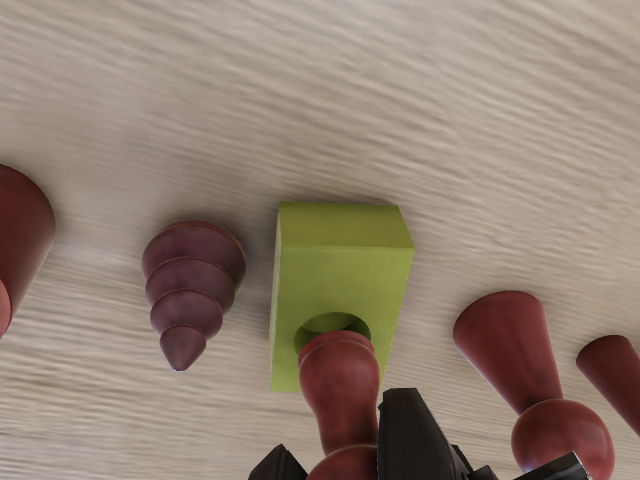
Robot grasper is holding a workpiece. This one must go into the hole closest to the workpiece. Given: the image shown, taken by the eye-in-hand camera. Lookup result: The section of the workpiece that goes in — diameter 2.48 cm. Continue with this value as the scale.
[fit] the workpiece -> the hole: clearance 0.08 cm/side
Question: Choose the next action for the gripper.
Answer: Move the workpiece 4.6 mm further from the camera. Then slide it straight in.
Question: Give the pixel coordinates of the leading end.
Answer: (336, 357)
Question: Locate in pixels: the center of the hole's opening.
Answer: (332, 341)
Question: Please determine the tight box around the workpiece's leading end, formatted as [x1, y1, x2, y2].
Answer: [297, 328, 374, 383]
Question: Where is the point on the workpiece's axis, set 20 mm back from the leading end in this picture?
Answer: (345, 408)
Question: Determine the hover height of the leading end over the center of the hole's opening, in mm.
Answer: 11.5
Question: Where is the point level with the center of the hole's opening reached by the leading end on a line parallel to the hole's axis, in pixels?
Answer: (331, 331)
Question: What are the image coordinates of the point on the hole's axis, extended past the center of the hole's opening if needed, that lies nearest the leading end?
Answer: (336, 367)
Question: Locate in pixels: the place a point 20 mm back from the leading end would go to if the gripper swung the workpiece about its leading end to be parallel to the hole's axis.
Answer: (344, 409)
